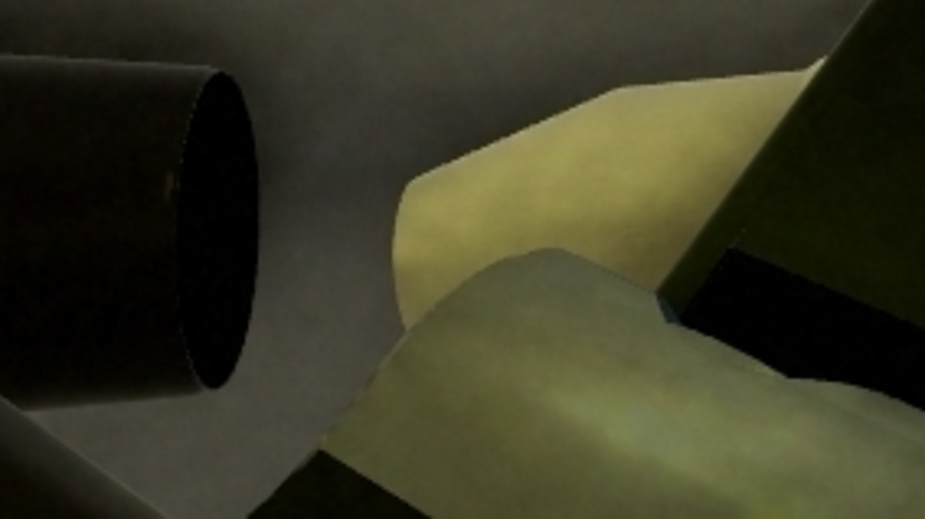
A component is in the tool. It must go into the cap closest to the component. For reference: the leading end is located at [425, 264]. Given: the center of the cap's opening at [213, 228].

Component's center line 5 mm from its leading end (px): [528, 256]
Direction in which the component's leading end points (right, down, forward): [-0.97, 0.12, 0.23]
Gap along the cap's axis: 9.9 mm
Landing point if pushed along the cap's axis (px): [212, 268]
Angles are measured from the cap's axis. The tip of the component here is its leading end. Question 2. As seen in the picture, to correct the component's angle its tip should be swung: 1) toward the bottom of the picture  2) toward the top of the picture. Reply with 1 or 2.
2
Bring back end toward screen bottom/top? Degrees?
Toward screen bottom, 3°
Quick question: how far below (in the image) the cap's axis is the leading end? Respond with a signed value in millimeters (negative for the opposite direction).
1.8
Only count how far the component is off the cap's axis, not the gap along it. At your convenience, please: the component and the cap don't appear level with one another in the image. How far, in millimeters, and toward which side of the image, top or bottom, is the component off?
Toward the bottom, 1.8 mm
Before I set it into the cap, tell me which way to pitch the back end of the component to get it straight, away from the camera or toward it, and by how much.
Away from the camera by 11°
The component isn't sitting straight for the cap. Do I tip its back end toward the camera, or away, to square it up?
Away
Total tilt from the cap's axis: 11°
